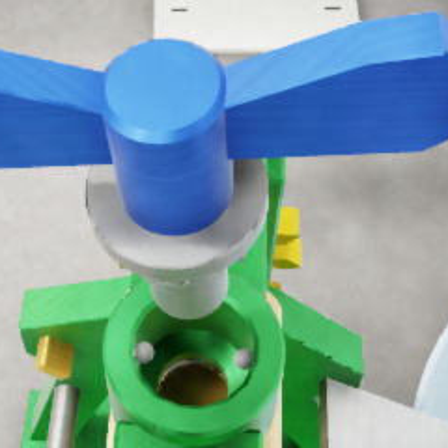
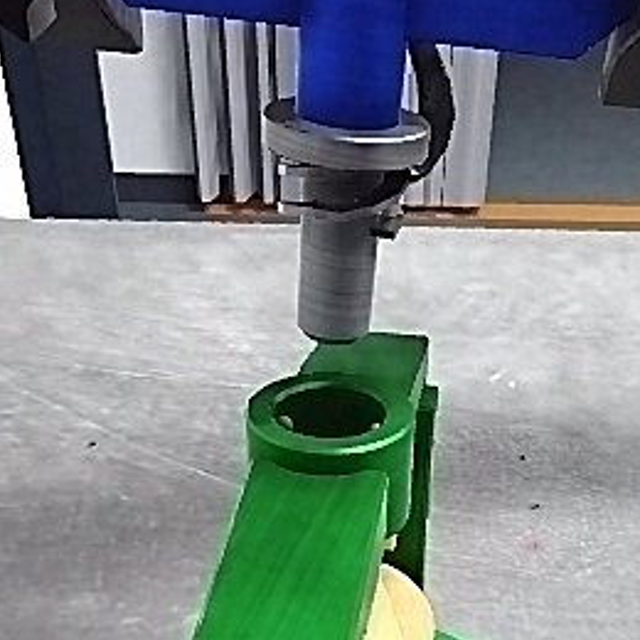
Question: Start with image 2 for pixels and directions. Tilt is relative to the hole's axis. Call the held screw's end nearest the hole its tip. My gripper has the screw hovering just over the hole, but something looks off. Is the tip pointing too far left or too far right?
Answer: Too far left.
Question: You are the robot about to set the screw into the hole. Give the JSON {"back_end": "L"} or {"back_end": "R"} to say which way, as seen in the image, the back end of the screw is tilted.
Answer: {"back_end": "R"}
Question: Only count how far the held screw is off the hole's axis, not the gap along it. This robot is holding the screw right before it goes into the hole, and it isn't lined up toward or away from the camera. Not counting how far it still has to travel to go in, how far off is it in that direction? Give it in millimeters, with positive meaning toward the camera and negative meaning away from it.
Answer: +3 mm
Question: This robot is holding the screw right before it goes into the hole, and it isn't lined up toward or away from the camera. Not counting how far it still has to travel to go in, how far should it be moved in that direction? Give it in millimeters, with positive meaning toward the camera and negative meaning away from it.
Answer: -3 mm
